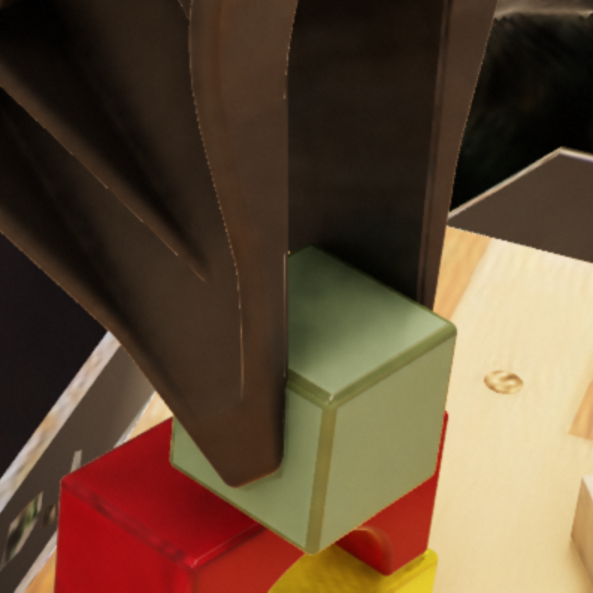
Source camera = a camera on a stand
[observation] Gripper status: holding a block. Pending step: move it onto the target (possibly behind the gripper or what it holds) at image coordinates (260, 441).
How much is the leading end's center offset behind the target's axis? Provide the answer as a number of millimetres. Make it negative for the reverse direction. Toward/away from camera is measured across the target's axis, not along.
-16.6
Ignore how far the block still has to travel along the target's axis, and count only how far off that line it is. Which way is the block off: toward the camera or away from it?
Toward the camera, 16.6 mm.
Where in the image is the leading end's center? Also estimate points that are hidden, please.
(301, 472)
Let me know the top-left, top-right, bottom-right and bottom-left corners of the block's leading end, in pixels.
(164, 466), (293, 389), (438, 477), (311, 562)
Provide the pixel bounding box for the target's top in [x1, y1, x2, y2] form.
[56, 330, 453, 569]
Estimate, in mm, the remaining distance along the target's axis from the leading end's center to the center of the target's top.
7.6 mm
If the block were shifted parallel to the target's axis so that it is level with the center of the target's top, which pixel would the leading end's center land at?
(296, 511)
